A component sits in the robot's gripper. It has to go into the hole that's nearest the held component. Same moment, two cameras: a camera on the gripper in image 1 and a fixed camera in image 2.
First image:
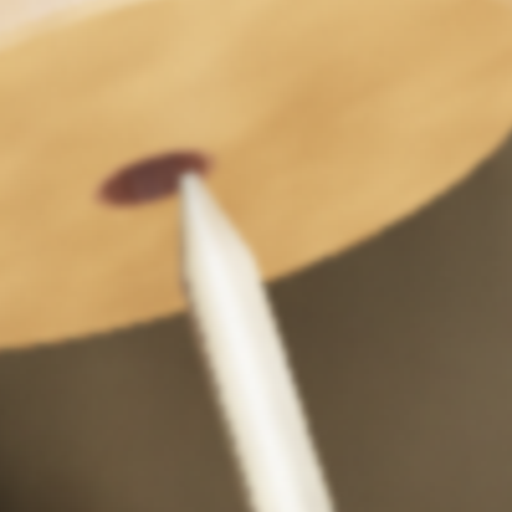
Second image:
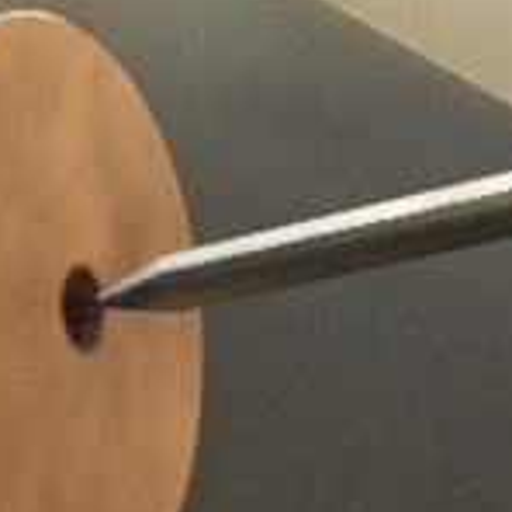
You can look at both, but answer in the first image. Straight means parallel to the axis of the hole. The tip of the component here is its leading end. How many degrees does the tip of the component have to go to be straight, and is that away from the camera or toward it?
6°, toward the camera
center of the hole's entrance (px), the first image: (154, 179)
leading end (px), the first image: (188, 177)
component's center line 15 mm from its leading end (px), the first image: (262, 421)
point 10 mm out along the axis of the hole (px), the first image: (206, 345)
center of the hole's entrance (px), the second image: (83, 307)
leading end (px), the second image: (100, 301)
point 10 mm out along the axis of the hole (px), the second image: (211, 293)
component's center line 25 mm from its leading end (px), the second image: (425, 225)
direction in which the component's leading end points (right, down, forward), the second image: [-0.91, 0.26, 0.31]
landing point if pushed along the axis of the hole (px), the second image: (94, 302)
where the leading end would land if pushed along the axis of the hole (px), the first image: (185, 169)
